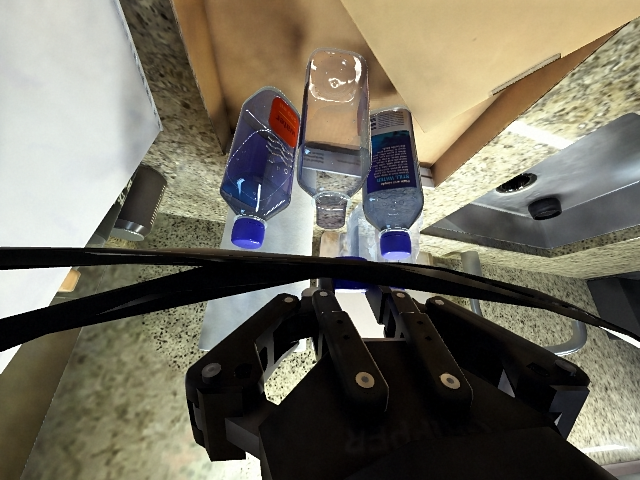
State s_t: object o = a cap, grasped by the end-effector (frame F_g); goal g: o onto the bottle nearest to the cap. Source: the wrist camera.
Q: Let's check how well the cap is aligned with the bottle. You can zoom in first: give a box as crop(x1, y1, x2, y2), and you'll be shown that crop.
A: crop(290, 180, 430, 320)
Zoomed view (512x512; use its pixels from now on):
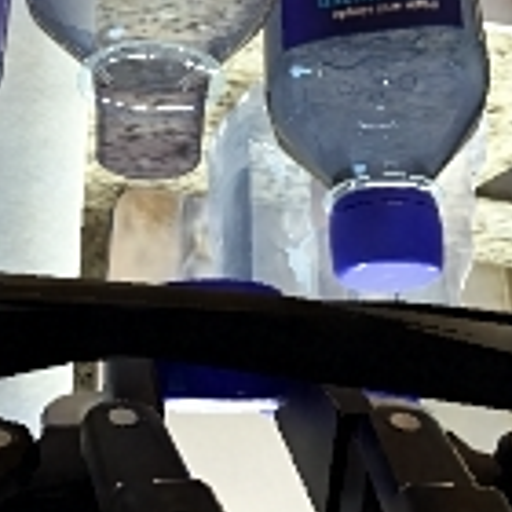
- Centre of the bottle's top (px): [148, 158]
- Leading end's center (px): [210, 294]
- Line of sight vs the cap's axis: 78°
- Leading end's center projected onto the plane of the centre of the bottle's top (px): [210, 153]
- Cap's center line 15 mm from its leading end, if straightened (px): [210, 369]
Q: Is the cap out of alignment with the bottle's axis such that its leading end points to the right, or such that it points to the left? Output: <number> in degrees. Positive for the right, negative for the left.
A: -1
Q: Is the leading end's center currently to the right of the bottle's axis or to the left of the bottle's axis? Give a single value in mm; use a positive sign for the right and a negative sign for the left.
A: 13
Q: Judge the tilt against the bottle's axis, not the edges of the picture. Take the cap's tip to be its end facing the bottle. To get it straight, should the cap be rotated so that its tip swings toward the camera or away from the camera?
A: Away from the camera
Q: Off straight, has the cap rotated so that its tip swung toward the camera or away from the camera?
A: Toward the camera
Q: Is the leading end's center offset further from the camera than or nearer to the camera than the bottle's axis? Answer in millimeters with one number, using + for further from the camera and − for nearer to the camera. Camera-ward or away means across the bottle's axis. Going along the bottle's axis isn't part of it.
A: -3
